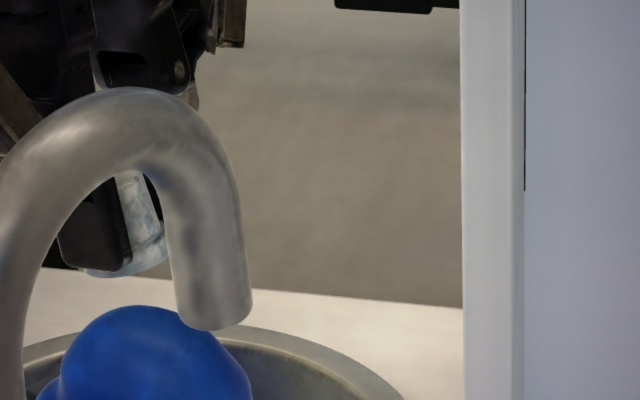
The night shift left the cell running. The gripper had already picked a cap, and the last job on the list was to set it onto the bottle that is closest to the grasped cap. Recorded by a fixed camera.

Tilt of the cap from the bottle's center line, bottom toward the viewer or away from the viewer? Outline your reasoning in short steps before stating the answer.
If it were straight, the cap would be seen about 60° from end-on
It's seen about 69° from end-on
Its top leans 69 - 60 = 9° away from the viewer, so its bottom points toward the viewer
Answer: toward

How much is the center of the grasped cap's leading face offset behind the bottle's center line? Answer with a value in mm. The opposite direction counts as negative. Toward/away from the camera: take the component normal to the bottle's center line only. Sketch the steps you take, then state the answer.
Bottom at (128, 259), bottle at (138, 316)
Gap along the axis ≈ 17.3 mm
Pushed straight on, it lands at (132, 312)
Its miss has a component of 4.6 px away from the viewer
Scale that way ≈ 1.85 px/mm
Offset = 4.6 / 1.85 = 2.5 mm
Answer: 2.5

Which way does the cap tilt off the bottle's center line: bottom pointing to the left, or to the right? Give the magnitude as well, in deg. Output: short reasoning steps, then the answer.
Bottom at (128, 259)
10 mm back along its center line: (119, 226)
If it were straight, that would be at (125, 228)
The difference has a component of 5.8 px to the left
At about 3.63 px/mm, that's 5.8 / 3.63 = 1.6 mm
Its top leans asin(1.6 / 10) = 9° that way, so its bottom points to the right
Answer: 9° right

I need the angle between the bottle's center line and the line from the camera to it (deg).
59
